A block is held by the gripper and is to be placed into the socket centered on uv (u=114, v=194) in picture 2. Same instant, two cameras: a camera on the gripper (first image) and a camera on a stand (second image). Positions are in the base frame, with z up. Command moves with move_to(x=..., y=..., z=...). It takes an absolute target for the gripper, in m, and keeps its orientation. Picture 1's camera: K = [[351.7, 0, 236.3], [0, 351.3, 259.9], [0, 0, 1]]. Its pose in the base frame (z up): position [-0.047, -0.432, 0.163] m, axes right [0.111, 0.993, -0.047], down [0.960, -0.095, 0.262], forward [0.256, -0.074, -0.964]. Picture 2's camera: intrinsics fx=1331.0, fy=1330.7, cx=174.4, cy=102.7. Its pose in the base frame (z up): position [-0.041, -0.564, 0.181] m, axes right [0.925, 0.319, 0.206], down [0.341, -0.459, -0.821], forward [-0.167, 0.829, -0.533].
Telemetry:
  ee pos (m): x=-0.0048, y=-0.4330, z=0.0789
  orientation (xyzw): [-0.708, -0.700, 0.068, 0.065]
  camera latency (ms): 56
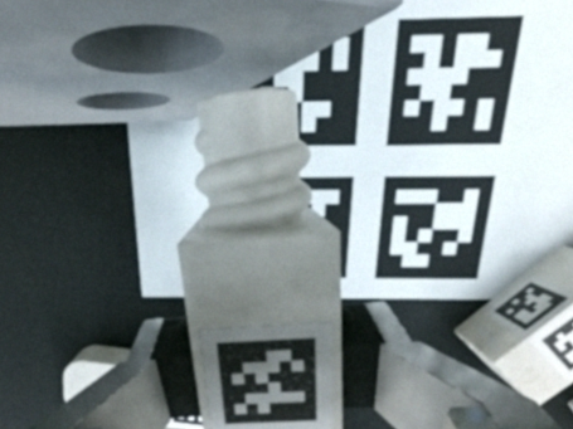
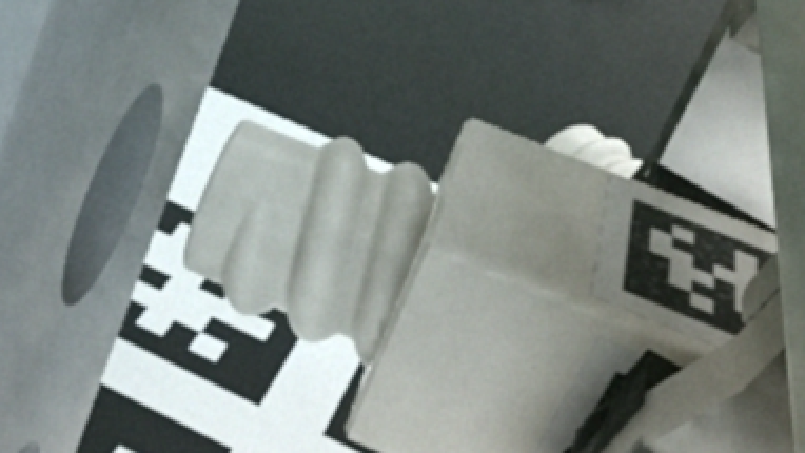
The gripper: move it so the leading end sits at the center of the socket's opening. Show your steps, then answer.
Now at x=-0.0048, y=-0.4330, z=0.0789
Move by x=-0.0082, y=-0.0163, z=0.0067
x: -0.0048 - 0.0082 = -0.0130
y: -0.4330 - 0.0163 = -0.4493
z: 0.0789 + 0.0067 = 0.0856
Final answer: move_to(x=-0.0130, y=-0.4493, z=0.0856)
